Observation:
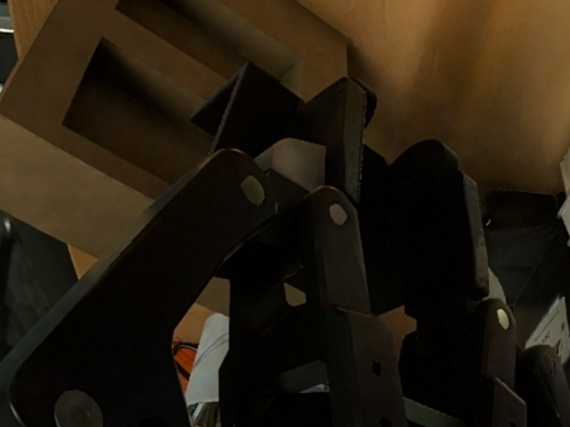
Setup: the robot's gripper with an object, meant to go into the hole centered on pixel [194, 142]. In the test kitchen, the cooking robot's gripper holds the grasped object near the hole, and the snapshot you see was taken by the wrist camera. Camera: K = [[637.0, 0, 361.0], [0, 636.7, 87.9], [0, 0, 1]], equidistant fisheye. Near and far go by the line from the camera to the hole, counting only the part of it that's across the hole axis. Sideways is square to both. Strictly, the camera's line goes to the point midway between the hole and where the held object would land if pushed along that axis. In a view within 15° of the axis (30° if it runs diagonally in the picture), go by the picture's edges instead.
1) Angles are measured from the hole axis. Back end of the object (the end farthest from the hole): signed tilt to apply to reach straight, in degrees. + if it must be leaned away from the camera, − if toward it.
6.5°

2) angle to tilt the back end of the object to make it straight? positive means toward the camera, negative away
-6.5°

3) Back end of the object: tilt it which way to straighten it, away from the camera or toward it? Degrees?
Away from the camera, 6.5°

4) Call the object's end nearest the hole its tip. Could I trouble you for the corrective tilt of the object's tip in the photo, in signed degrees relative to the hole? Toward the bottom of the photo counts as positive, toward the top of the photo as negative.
+3.1°

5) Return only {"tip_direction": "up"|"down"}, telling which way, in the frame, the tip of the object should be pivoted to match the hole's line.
{"tip_direction": "down"}

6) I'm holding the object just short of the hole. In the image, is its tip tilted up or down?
Up

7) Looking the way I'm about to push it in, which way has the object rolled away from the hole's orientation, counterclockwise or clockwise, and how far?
Clockwise, 4.9°.

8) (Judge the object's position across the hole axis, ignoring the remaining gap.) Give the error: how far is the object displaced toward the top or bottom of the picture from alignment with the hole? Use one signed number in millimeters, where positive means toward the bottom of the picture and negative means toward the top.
+35.0 mm

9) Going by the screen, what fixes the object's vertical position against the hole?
Bring it higher
